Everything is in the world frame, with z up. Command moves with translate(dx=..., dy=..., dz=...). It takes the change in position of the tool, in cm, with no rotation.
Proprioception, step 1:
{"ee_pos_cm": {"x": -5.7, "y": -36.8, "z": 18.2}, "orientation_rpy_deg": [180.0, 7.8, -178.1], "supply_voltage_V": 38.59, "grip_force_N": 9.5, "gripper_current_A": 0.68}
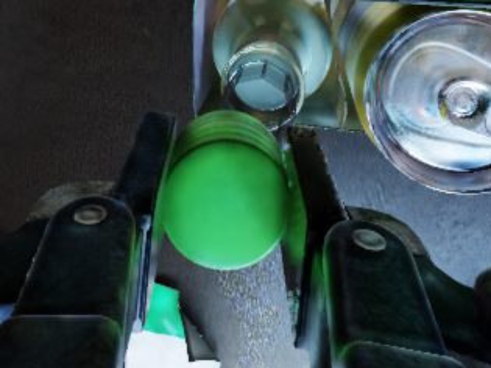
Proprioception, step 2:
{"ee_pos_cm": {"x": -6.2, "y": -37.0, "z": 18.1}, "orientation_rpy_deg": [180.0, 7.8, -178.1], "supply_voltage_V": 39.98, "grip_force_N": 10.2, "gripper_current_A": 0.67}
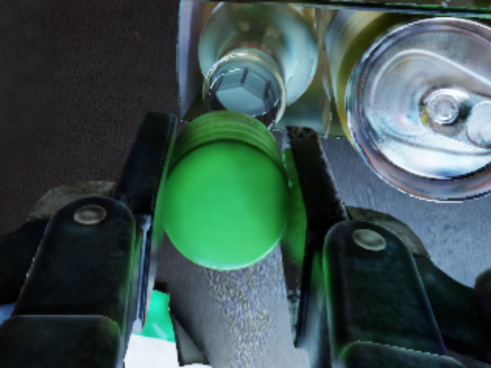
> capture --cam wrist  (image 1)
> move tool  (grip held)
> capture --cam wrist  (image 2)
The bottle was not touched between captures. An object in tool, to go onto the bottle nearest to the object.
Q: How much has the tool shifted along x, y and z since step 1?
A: {"x": -0.5, "y": -0.2, "z": -0.1}
